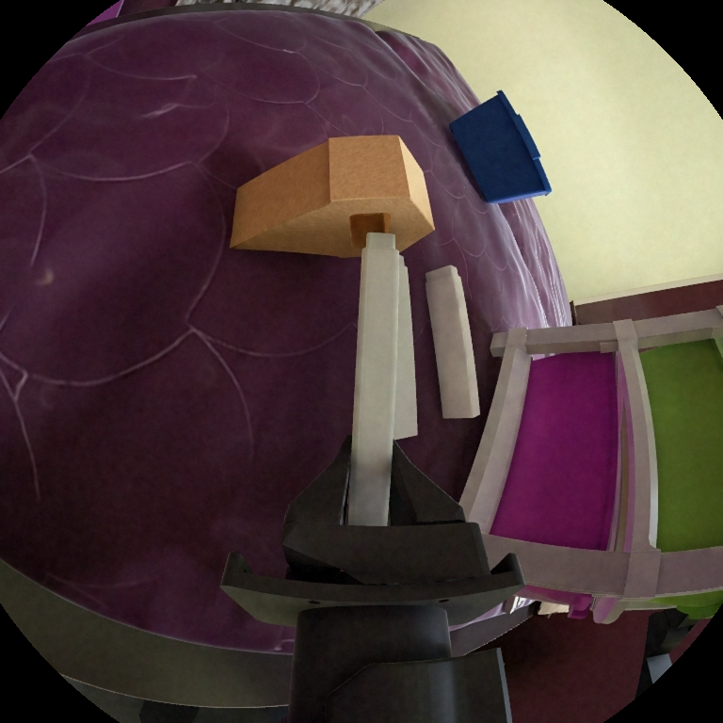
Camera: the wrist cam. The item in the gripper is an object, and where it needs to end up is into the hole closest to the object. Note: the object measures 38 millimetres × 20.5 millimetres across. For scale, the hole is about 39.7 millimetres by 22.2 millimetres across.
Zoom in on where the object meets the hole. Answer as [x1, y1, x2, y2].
[210, 150, 600, 540]
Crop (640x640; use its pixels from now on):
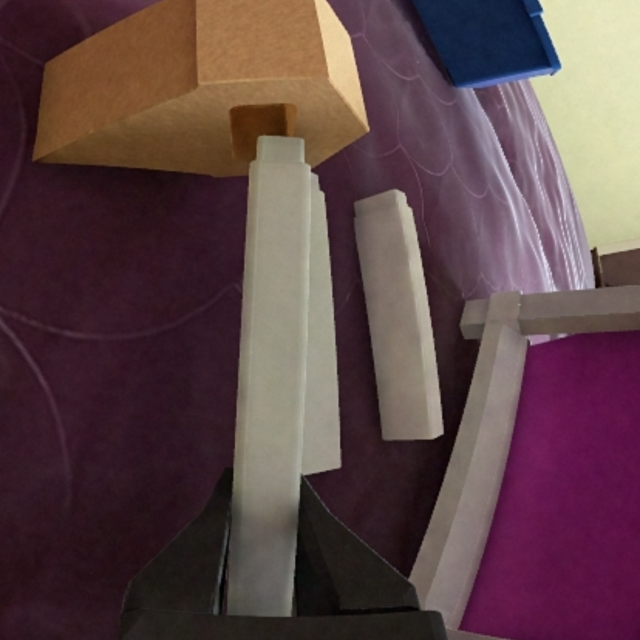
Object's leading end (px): [278, 159]
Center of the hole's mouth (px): [262, 134]
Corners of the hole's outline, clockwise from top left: [227, 106], [298, 102], [290, 158], [232, 162]
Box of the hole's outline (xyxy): [227, 102, 298, 162]
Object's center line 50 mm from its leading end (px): [273, 286]
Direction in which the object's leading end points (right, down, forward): [0.05, -0.99, 0.11]
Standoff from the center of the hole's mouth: 3 mm
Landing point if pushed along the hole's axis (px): [277, 152]
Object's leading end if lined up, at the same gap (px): [262, 142]

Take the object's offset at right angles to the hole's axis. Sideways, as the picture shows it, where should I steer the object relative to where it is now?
Further left

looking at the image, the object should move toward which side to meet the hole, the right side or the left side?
the left side

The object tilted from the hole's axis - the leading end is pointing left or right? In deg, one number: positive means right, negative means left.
7

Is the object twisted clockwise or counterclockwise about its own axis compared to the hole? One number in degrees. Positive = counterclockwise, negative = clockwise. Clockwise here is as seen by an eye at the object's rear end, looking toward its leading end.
-1

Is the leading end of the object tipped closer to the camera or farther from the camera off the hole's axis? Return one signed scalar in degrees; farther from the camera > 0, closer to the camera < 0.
1

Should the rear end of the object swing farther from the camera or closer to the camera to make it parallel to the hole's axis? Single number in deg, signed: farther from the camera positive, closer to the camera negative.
1

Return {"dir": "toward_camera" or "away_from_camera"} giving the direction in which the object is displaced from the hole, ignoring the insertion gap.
{"dir": "away_from_camera"}

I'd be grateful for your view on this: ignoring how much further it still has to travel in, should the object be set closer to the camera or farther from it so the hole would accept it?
closer
